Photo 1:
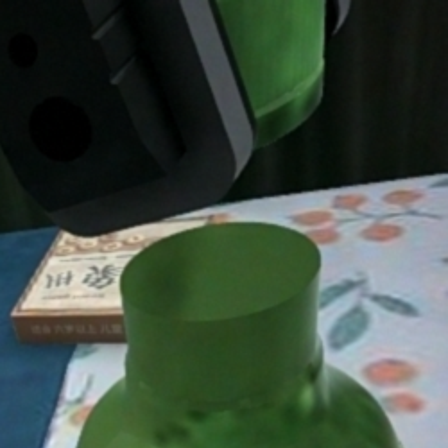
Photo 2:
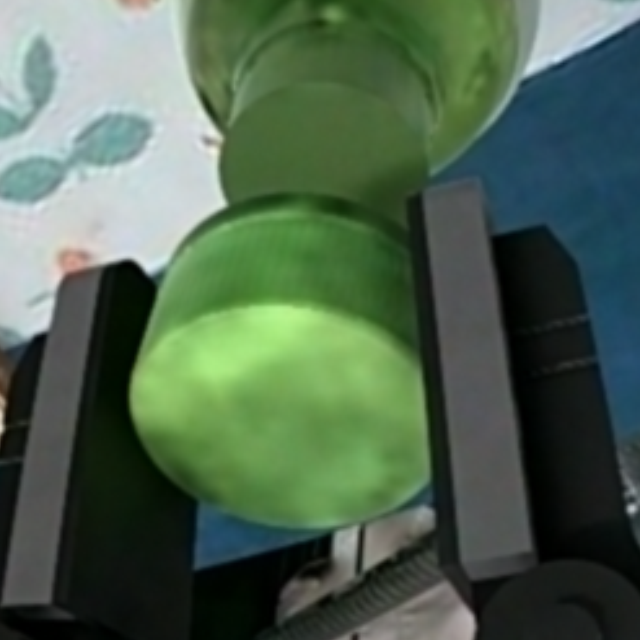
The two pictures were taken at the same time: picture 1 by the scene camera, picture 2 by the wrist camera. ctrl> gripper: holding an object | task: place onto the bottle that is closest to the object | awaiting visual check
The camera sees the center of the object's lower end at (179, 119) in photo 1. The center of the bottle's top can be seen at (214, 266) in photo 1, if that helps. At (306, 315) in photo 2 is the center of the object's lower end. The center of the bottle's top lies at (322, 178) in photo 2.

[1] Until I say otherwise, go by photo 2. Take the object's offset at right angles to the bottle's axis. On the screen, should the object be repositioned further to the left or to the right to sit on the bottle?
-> It should be repositioned further to the left.
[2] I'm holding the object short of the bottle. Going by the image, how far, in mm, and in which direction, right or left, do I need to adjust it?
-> 0.8 mm, left
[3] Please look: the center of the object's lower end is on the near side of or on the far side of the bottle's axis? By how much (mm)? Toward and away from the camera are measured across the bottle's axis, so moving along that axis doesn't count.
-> 3.5 mm to the far side
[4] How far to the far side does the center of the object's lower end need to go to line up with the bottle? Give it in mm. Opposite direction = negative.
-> -3.5
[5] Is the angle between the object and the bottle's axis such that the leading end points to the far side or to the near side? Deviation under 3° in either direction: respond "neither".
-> neither
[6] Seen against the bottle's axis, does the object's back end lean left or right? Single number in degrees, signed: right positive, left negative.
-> 0
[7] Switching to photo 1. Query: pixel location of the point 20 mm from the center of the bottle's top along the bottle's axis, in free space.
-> (205, 124)
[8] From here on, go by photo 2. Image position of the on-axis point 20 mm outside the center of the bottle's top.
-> (303, 284)
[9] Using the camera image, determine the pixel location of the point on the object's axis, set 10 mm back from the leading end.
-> (295, 381)
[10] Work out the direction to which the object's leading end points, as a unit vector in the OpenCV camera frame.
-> [0.11, -0.60, 0.80]
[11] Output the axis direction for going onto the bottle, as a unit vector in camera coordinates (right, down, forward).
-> [0.11, -0.62, 0.78]
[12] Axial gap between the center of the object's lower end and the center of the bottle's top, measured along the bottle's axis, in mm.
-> 20.6 mm
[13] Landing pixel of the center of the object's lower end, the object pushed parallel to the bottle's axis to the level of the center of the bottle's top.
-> (324, 203)
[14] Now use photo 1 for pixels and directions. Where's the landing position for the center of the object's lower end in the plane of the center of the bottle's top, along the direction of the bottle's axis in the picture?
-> (190, 262)
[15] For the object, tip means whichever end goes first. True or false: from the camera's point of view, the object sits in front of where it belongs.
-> False
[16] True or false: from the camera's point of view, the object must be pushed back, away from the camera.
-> False
